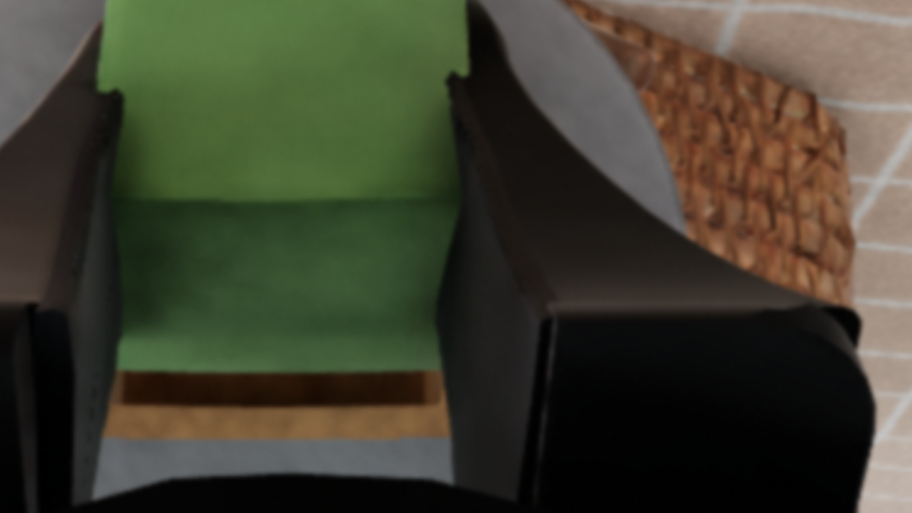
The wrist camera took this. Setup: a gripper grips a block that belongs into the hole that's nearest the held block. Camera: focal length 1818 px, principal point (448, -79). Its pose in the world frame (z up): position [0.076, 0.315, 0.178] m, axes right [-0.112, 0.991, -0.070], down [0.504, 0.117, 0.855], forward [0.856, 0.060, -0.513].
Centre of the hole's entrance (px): (280, 244)
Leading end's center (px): (286, 228)
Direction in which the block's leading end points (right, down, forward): [-0.07, 0.64, 0.76]
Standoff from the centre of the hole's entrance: 10.9 mm
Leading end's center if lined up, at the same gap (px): (282, 209)
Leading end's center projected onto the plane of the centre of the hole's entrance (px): (284, 263)
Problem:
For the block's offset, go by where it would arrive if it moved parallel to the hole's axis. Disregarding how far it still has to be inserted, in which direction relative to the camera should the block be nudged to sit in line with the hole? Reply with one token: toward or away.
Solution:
away
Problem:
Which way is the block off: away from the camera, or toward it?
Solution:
toward
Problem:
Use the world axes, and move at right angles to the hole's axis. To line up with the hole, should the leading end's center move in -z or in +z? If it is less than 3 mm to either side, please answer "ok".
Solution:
ok
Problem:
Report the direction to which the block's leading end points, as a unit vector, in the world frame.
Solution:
[0.98, 0.05, 0.16]
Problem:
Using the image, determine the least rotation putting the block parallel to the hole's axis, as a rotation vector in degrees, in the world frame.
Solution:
[0, 9, -2]
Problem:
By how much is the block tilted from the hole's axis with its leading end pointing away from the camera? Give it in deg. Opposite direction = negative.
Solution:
-10
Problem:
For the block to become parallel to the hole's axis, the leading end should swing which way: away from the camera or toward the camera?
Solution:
Away
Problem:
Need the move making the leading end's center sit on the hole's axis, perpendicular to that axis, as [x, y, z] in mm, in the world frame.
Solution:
[0.0, -0.7, -2.1]
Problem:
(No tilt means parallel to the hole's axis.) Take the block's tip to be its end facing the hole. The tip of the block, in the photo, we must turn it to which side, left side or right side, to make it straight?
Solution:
left
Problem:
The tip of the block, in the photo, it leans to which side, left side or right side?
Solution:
right
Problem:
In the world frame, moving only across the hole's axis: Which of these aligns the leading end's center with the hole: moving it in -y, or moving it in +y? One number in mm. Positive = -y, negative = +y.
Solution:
0.7
